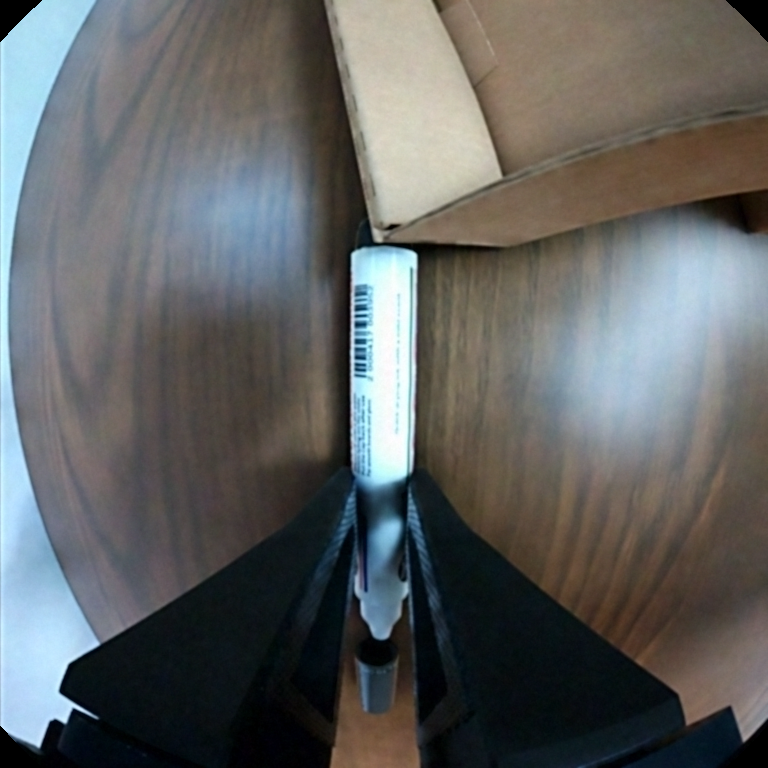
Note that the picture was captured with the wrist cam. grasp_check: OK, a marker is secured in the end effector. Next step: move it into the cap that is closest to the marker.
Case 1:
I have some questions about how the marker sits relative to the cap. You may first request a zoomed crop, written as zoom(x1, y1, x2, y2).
zoom(330, 570, 440, 680)
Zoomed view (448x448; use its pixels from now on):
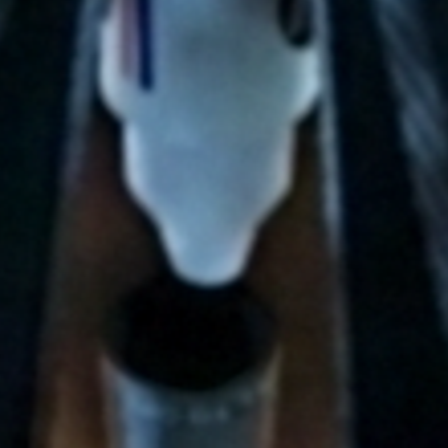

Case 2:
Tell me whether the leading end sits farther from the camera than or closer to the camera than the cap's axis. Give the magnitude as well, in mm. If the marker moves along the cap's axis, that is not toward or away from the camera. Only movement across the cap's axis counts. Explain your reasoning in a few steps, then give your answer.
Leading end at [207, 307], cap at [190, 330]
Gap along the axis ≈ 4.0 mm
Pushed straight in, it lands at [207, 334]
Its miss has a component of 3.9 px closer to the camera
Scale that way ≈ 8.26 px/mm
Offset = 3.9 / 8.26 = 0.5 mm
=> Closer, 0.5 mm

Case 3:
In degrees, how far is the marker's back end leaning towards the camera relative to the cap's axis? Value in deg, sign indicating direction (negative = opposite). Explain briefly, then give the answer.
Leading end at [207, 307]
30 mm back along its center line: [209, 55]
If it were straight, that would be at [210, 58]
The difference has a component of 2.5 px farther from the camera
At about 8.36 px/mm, that's 2.5 / 8.36 = 0.3 mm
Its back end leans asin(0.3 / 30) = 1° that way, so its leading end points closer to the camera
=> -1
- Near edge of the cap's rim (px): [189, 387]
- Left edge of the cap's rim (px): [111, 328]
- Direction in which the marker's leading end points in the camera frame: [-0.01, 0.99, 0.13]
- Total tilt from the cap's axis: 1°
